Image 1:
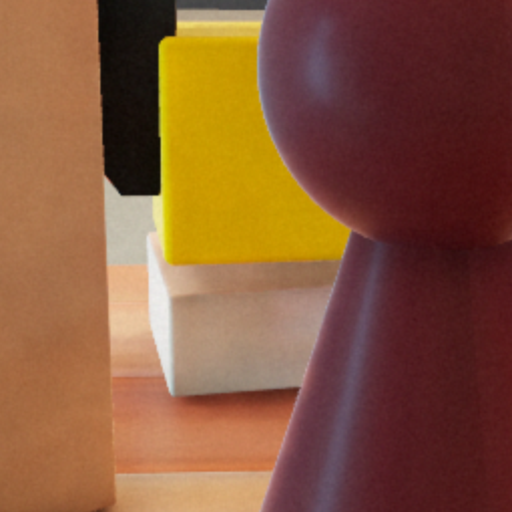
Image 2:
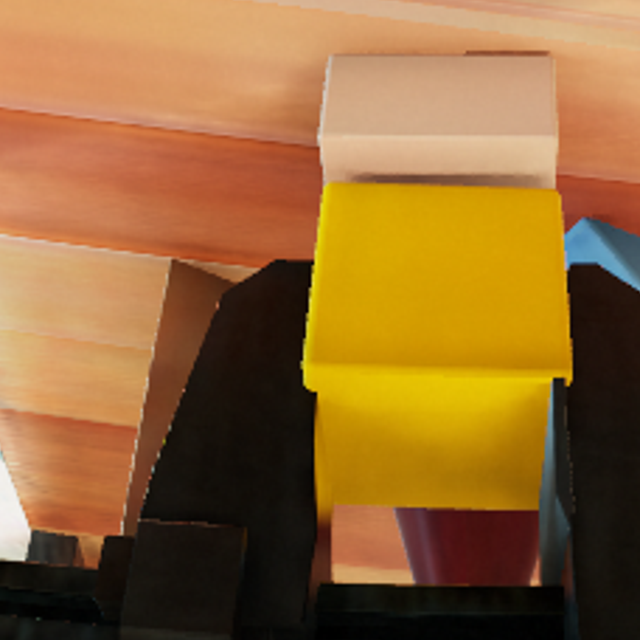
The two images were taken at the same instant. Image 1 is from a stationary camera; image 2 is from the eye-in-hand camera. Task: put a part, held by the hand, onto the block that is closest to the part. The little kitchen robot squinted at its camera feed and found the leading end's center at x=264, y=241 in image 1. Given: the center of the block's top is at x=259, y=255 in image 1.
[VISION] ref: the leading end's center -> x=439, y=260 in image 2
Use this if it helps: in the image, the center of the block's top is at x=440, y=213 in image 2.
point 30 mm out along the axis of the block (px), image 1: x=258, y=39
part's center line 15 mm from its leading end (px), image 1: x=263, y=130
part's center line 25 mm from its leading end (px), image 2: x=435, y=424
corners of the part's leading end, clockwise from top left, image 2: x=323, y=177, x=561, y=184, x=542, y=331, x=332, y=325
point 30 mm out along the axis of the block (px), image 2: x=432, y=425
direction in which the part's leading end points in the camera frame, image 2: [0.00, -0.66, 0.75]
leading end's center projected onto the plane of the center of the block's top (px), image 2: x=440, y=237
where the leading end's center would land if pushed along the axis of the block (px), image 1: x=265, y=266
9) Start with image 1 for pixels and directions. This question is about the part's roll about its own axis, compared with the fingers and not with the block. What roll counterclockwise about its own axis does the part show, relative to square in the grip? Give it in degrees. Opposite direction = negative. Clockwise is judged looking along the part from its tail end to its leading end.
-2
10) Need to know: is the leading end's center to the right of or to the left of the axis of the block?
right
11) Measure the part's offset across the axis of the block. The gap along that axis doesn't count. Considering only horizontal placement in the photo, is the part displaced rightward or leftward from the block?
It's displaced rightward.
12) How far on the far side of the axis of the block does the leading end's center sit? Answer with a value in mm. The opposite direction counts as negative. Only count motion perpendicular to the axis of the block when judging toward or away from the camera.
-4.9
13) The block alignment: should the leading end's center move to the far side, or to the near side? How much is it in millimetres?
far side, 4.9 mm
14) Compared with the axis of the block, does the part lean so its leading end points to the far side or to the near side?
near side
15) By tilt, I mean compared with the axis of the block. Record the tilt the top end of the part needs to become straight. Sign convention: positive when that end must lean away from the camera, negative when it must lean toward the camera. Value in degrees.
-6°
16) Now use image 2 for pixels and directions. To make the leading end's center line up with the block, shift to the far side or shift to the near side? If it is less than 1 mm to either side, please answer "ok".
near side
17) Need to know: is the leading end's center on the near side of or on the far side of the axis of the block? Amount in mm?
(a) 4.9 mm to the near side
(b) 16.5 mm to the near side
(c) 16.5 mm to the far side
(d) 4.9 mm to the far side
d
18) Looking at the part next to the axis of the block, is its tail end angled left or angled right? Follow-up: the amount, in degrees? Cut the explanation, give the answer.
0°
